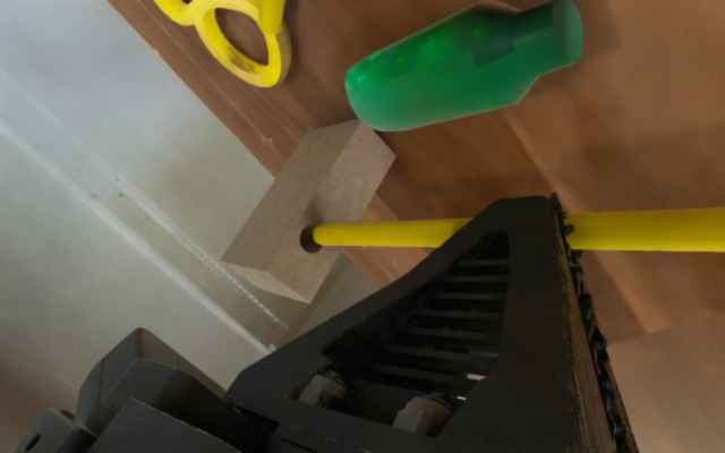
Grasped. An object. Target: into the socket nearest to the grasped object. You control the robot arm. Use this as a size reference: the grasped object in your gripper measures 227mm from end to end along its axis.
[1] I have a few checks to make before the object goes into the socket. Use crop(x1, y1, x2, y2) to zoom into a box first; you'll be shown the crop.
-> crop(240, 180, 360, 300)
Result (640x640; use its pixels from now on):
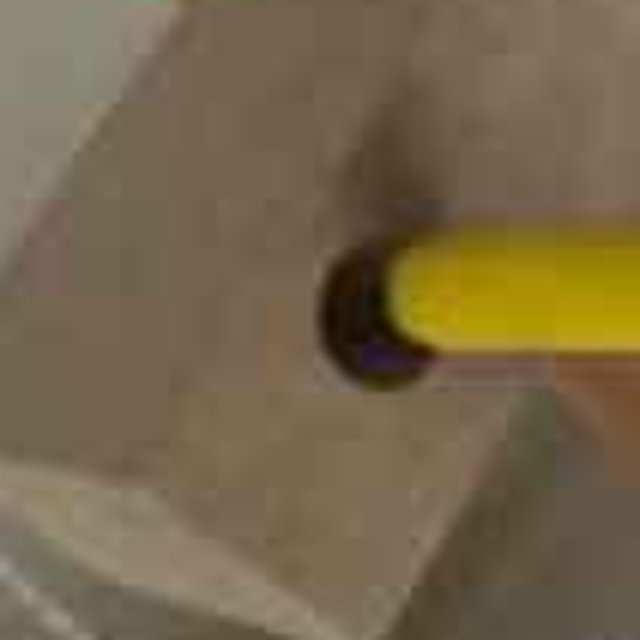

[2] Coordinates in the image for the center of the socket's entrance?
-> [384, 314]

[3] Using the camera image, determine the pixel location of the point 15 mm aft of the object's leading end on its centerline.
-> [550, 291]

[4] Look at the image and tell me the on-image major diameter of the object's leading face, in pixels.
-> 99 px

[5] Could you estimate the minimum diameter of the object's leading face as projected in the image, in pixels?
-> 80 px

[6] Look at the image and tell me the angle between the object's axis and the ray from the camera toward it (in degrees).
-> 36.0°

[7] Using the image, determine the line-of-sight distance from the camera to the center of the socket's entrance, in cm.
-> 17.9 cm

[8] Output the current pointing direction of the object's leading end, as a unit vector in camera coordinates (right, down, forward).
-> [-0.66, 0.01, 0.75]

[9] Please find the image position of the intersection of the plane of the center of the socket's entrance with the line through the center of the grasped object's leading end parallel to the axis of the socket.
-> [408, 290]

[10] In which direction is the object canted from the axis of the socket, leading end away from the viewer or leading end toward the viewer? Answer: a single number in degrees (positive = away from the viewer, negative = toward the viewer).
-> -2.6

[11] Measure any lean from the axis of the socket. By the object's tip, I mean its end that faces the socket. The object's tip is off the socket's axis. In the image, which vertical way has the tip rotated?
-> Down

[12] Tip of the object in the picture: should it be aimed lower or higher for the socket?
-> higher

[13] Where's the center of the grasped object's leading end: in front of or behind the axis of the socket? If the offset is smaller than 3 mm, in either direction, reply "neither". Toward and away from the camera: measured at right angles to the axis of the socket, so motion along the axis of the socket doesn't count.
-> neither

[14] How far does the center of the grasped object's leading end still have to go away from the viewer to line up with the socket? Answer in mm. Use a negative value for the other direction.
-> -1.9
